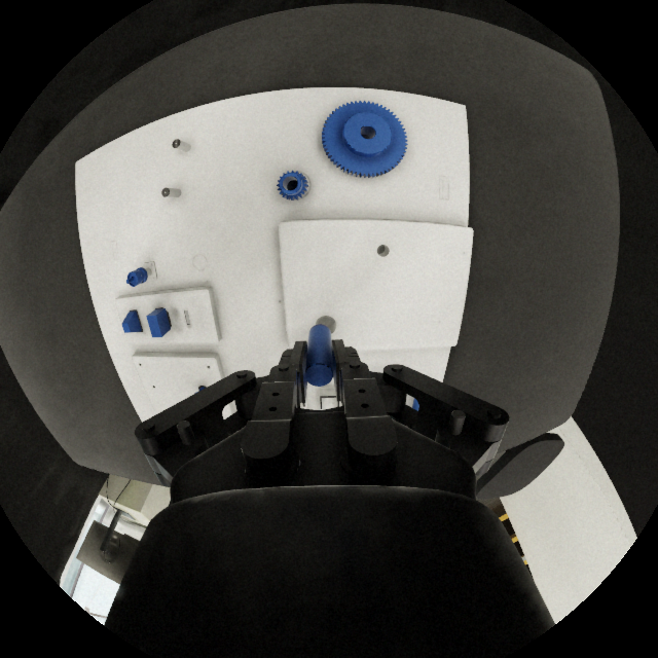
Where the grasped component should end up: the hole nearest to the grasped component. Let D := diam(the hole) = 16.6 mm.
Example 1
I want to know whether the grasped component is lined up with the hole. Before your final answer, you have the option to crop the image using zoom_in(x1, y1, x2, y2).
zoom_in(250, 290, 360, 400)
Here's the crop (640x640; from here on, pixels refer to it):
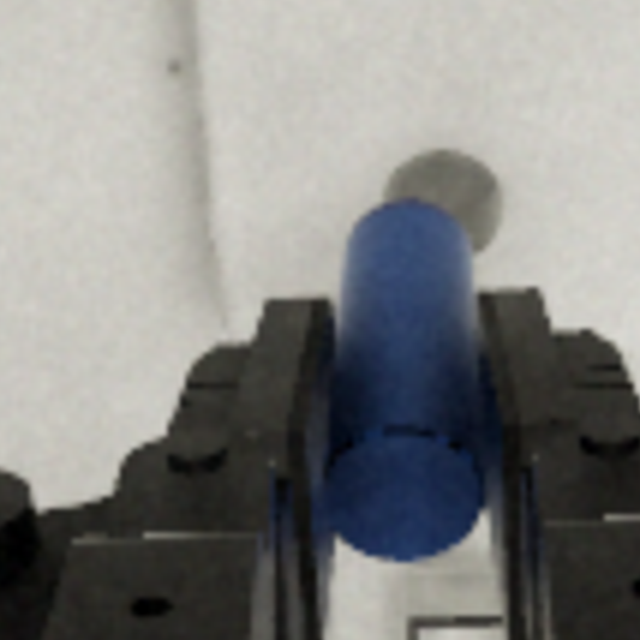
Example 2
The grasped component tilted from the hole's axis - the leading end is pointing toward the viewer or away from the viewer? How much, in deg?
Toward, 1°
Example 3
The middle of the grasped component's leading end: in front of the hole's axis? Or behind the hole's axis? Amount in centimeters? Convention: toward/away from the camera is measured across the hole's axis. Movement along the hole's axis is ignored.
In front, 0.29 cm
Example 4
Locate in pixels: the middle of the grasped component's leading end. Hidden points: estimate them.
(408, 256)
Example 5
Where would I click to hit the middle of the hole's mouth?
(442, 207)
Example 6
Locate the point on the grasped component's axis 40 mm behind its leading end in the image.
(404, 440)
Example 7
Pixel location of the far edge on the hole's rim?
(441, 263)
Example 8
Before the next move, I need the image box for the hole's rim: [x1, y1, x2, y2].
[380, 151, 503, 263]
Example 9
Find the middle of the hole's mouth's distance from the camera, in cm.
20.4 cm
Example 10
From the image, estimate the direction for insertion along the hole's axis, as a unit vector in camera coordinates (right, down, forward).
[-0.02, -0.42, 0.91]
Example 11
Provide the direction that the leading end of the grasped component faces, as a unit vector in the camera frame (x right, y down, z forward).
[-0.02, -0.44, 0.90]
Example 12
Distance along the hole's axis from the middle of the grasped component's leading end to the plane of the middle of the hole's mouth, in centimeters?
2.09 cm
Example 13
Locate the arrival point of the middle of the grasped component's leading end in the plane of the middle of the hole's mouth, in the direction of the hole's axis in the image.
(410, 188)
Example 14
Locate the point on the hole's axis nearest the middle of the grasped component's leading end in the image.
(443, 277)
